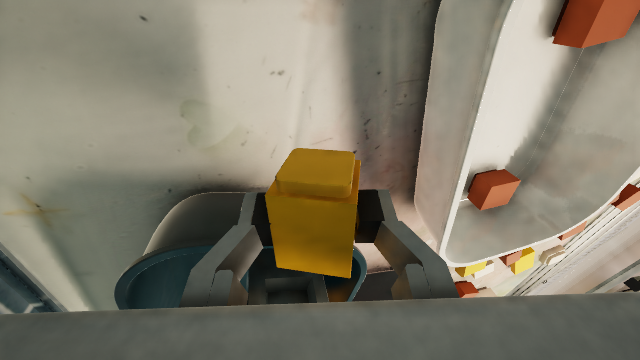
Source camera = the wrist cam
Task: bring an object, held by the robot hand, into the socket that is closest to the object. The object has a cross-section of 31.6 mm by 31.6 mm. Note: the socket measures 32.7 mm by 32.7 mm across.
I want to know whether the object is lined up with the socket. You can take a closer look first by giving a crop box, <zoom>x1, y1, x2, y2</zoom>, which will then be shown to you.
<zoom>190, 20, 530, 360</zoom>
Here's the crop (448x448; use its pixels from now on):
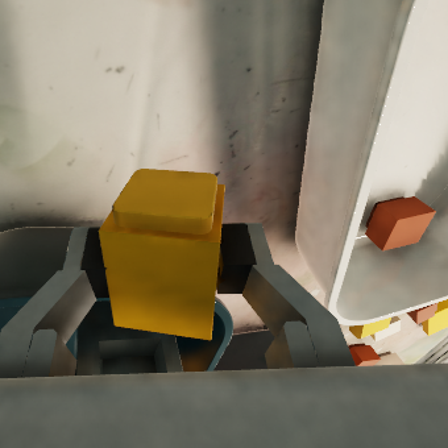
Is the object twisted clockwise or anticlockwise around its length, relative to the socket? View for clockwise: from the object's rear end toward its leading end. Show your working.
Across its leading end, its midline runs from (128, 290) to (214, 301)
Matched to the socket, that would run from (126, 303) to (212, 288)
So it's rolled about 23° clockwise
=> Clockwise
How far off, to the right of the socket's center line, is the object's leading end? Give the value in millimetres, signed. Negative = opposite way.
4.1
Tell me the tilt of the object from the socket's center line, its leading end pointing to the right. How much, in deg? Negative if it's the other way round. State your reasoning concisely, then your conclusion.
Leading end at (170, 295)
30 mm back along its center line: (169, 227)
If it were straight, that would be at (193, 232)
The difference has a component of 24.5 px to the left
At about 3.26 px/mm, that's 24.5 / 3.26 = 7.5 mm
Its rear end leans asin(7.5 / 30) = 14° that way, so its leading end points to the right
=> 14
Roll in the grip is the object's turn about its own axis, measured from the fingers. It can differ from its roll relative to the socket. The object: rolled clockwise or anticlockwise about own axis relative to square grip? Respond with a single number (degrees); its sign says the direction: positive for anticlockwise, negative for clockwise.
-12
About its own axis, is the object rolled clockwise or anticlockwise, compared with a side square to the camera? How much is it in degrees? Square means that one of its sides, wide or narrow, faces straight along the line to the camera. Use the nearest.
Clockwise, 11 deg
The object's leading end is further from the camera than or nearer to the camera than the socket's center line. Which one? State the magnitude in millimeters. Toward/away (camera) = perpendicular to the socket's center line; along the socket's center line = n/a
Nearer, 5.4 mm
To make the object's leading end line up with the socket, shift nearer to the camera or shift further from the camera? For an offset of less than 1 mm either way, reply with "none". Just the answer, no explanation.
Further
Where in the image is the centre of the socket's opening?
(134, 370)
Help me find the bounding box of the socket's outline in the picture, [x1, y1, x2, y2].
[99, 337, 173, 410]
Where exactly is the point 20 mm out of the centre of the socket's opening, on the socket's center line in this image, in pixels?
(141, 347)
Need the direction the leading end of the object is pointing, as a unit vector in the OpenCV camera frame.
[0.01, 0.85, 0.53]
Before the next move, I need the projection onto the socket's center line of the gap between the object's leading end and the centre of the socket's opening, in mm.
64.3 mm
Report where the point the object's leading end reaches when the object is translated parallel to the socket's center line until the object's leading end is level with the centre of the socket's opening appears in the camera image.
(138, 383)
